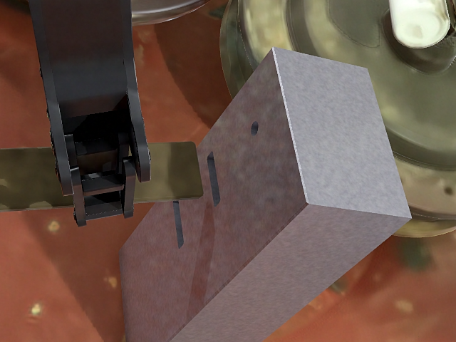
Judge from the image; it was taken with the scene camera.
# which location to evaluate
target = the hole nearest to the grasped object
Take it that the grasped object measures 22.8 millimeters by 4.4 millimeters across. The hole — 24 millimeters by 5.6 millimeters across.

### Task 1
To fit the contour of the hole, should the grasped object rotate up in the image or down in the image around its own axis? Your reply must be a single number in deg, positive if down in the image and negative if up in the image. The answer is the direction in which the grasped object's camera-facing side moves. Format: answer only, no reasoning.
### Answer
-14.0
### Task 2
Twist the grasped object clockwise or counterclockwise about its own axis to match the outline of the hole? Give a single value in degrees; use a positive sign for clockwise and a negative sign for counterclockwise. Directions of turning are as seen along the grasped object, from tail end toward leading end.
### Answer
-14.0
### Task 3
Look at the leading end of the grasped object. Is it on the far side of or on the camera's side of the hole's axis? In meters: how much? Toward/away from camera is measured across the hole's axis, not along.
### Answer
Camera's side, 0.0034 m
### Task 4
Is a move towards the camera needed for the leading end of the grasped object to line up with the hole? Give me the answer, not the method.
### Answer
No
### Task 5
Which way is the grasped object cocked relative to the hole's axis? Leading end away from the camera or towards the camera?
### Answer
Towards
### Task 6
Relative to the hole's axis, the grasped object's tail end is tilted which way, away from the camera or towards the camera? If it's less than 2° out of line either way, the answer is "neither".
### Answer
Away
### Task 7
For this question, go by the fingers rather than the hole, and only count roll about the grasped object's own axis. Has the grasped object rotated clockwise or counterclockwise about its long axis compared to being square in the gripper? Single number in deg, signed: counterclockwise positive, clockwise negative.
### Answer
-14.5
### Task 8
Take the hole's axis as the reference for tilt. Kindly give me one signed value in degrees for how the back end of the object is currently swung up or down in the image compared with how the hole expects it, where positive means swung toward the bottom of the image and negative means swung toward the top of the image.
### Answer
+10.8°
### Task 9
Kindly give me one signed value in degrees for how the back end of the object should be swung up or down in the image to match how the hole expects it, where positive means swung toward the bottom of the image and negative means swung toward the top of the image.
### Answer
-10.8°
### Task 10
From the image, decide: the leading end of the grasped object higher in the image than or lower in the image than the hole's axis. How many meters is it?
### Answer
Higher, 0.0026 m
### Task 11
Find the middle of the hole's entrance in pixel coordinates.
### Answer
[213, 178]
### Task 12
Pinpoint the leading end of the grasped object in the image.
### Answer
[198, 169]
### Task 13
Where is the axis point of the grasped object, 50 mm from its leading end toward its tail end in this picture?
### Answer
[70, 176]
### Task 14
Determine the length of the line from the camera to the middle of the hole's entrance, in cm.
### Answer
33.6 cm
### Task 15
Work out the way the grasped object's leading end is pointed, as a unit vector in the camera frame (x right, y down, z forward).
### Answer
[0.93, -0.05, 0.37]
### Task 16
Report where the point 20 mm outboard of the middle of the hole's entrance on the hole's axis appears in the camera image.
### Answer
[167, 171]
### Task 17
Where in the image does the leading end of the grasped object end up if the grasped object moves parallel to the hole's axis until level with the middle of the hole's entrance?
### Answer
[218, 172]
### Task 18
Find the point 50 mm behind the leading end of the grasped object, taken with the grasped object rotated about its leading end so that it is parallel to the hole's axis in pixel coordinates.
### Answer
[74, 151]
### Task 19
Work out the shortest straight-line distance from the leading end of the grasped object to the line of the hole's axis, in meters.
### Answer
0.0043 m
